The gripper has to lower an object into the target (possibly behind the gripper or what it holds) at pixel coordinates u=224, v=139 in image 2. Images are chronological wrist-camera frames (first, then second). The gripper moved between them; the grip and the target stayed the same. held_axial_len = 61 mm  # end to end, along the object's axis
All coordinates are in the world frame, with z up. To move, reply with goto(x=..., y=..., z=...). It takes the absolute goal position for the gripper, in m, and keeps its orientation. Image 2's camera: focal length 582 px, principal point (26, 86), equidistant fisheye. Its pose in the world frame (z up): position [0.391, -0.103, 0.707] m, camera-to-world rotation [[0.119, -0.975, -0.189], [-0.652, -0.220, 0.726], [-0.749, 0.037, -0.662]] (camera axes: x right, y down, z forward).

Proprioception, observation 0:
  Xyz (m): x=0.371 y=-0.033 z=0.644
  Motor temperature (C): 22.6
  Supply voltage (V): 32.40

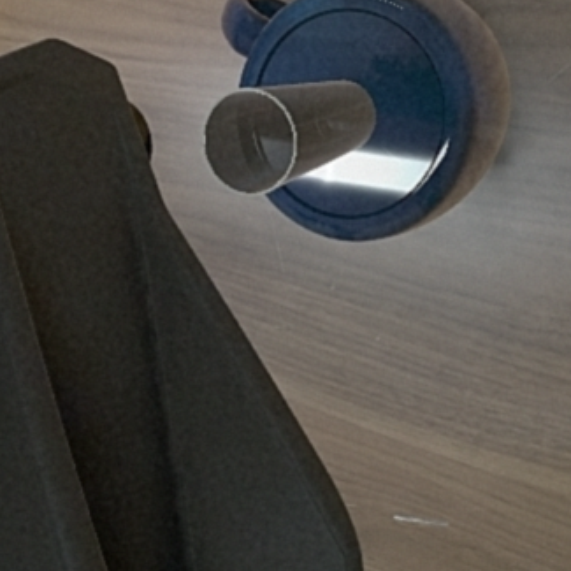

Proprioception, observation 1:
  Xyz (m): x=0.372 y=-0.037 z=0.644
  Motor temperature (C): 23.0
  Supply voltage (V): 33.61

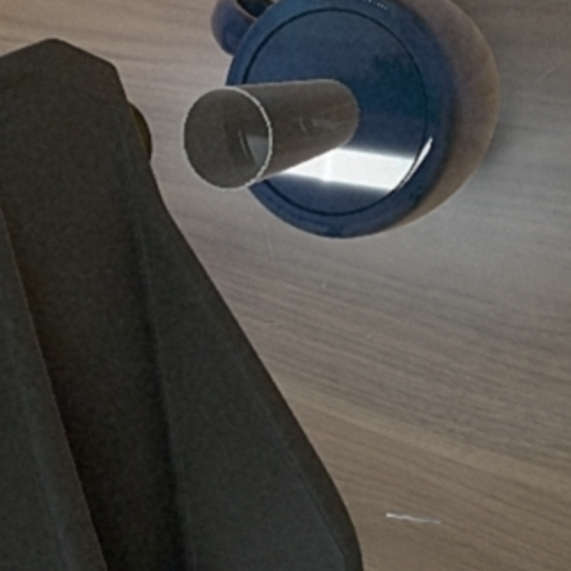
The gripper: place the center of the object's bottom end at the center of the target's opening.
goto(x=0.374, y=-0.048, z=0.627)

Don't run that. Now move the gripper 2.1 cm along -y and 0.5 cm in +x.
goto(x=0.377, y=-0.058, z=0.644)
